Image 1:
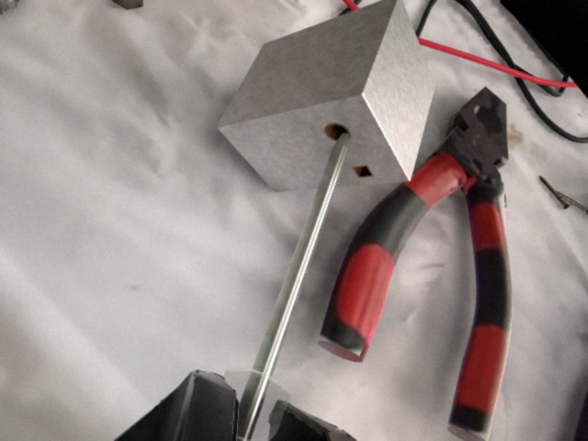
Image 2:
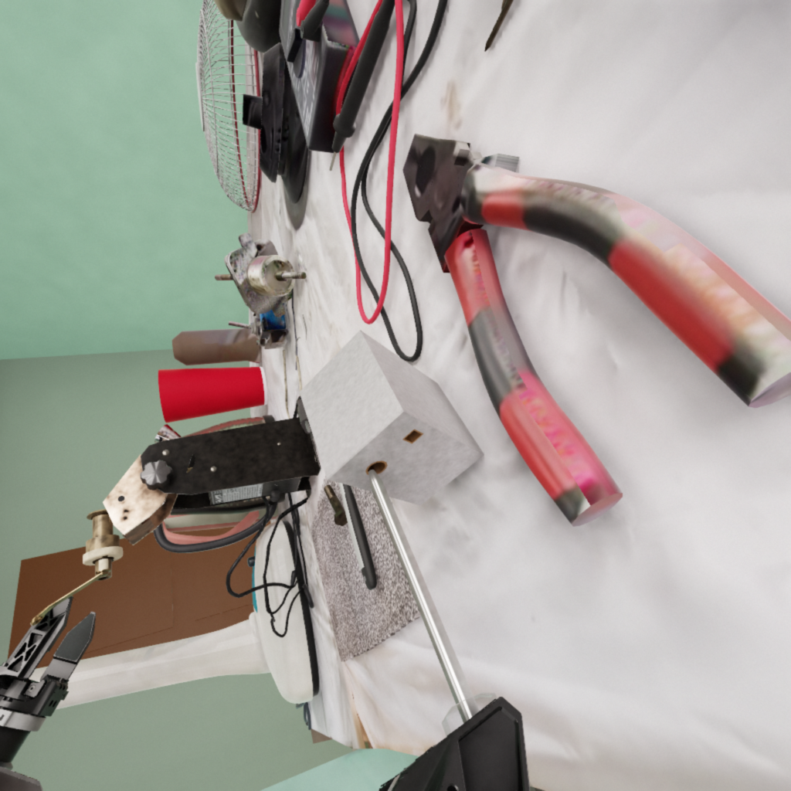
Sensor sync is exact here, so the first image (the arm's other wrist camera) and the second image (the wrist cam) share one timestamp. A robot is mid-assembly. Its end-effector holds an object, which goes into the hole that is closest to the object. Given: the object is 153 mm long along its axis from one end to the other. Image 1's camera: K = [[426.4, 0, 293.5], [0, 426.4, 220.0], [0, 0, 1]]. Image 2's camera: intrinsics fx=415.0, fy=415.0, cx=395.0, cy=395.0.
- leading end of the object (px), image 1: [345, 135]
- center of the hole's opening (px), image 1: [337, 132]
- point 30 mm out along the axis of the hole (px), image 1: [308, 208]
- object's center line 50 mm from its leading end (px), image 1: [295, 278]
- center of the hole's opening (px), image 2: [376, 468]
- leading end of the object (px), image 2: [371, 471]
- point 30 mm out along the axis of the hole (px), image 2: [406, 538]
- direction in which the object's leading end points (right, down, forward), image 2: [-0.36, -0.66, 0.66]
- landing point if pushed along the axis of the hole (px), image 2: [369, 466]
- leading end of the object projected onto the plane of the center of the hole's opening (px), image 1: [347, 130]
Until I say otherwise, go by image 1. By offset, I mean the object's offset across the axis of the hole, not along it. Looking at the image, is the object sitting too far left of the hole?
No
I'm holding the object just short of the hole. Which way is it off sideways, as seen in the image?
Right.
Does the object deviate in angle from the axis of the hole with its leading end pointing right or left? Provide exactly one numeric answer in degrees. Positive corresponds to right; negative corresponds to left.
-1
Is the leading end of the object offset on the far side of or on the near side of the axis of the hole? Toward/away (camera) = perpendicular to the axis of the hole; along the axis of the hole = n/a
near side
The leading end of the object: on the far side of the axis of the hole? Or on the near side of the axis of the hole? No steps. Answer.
near side
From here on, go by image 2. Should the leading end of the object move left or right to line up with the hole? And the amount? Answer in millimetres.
right, 2.3 mm
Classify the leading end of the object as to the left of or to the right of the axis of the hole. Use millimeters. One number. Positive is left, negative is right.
+2.3
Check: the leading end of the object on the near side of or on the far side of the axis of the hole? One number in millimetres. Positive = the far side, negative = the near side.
-3.1
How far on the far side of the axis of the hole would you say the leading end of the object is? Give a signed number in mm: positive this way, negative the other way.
-3.1
